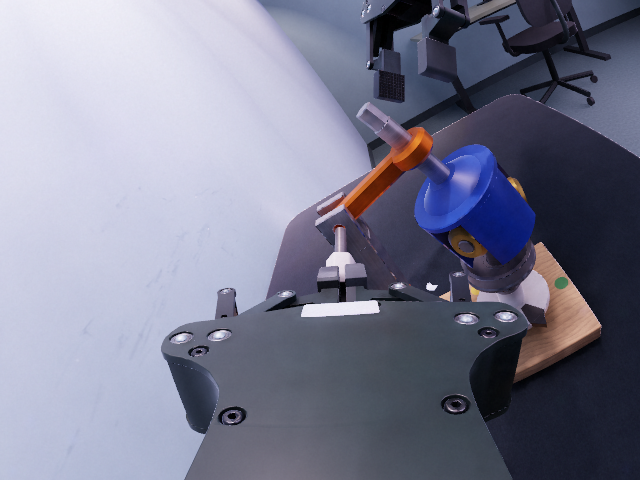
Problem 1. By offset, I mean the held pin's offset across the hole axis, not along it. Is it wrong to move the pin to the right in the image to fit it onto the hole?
Yes
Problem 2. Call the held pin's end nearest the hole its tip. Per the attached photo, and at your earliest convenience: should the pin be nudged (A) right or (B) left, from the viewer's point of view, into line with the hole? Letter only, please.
B
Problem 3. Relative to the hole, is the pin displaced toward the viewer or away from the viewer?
Toward the viewer
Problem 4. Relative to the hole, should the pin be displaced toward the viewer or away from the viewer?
Away from the viewer
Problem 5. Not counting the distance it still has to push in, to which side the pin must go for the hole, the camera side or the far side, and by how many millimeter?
To the far side, 2.5 mm.
